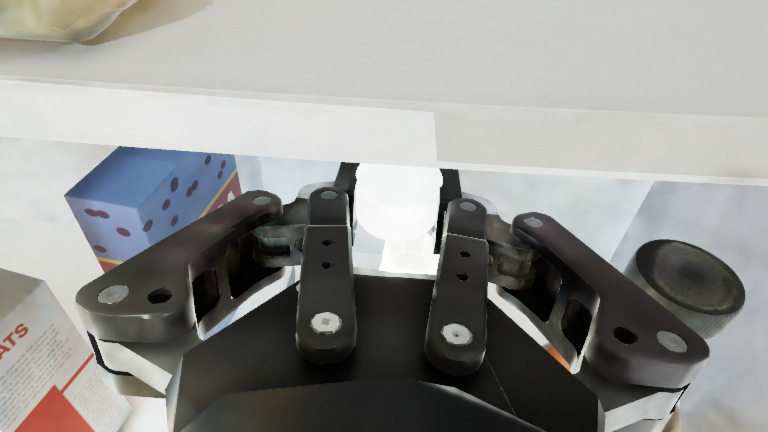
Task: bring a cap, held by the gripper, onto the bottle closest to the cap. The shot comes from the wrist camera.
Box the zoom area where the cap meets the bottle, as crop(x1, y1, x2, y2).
crop(310, 150, 480, 320)
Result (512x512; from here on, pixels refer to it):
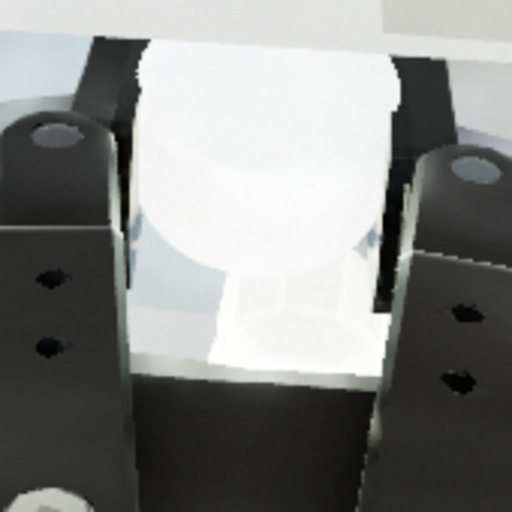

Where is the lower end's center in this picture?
(259, 177)

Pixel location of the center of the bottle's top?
(309, 303)

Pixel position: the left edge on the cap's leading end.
(135, 161)

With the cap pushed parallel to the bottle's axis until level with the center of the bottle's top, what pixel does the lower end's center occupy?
(245, 311)

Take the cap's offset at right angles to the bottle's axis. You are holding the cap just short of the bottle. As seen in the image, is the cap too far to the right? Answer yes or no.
No

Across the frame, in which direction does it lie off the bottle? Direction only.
left

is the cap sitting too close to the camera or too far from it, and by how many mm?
too close to the camera, 3 mm

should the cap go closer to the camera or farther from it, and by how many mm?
farther from the camera, 3 mm

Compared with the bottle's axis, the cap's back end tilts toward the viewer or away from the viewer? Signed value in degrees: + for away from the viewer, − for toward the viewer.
-7

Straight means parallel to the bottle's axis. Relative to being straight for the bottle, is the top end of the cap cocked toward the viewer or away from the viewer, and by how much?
Toward the viewer, 7°
